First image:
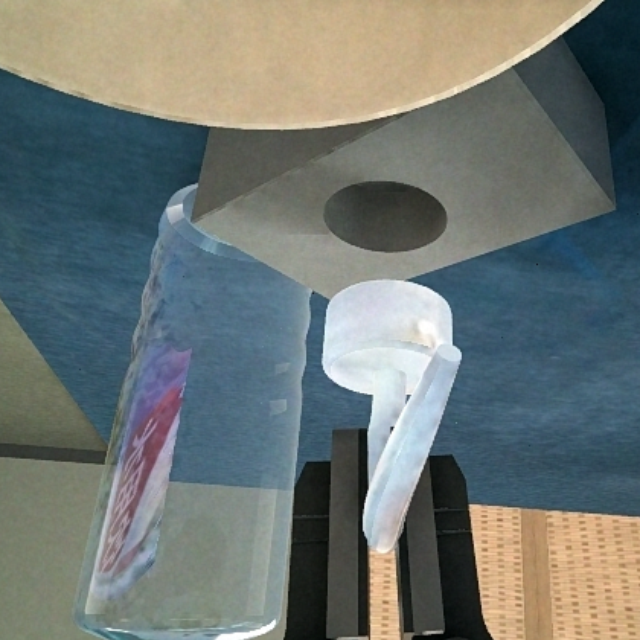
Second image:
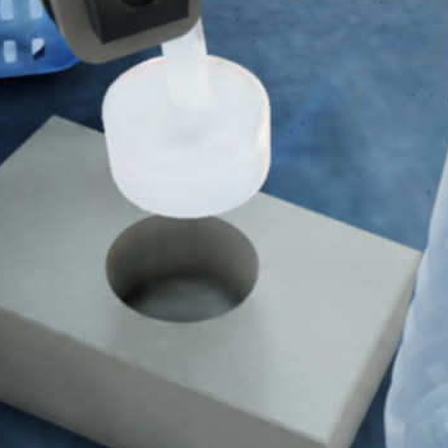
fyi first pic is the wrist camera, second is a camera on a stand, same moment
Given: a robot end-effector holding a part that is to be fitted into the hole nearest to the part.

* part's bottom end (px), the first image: [389, 310]
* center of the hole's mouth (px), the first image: [385, 219]
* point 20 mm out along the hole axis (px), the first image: [381, 287]
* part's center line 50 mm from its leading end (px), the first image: [384, 515]
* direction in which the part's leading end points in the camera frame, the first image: [0.00, -0.88, 0.48]
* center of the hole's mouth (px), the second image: [183, 264]
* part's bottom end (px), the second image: [192, 167]
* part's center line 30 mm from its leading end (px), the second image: [179, 40]
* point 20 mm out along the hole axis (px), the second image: [183, 196]
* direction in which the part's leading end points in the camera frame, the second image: [-0.05, 0.68, 0.73]
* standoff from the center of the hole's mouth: 24.8 mm
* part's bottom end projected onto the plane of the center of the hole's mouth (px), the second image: [190, 253]
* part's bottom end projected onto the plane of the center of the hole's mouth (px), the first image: [393, 226]
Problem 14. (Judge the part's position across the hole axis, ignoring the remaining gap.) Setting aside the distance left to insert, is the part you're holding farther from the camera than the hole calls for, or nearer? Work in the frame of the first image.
Farther
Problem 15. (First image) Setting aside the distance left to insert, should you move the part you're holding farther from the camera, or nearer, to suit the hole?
Nearer
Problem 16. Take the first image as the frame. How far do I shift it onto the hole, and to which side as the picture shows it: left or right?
2.3 mm to the left
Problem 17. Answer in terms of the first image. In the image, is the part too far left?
No
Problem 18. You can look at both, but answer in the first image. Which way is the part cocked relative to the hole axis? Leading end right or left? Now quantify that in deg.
left, 2°
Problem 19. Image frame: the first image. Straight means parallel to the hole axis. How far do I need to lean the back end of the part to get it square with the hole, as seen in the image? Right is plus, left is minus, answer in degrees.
-2°
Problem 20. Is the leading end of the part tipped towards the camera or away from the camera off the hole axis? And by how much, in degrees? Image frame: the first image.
away, 4°
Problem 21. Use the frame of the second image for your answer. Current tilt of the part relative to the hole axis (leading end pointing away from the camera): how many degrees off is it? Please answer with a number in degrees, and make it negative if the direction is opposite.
0
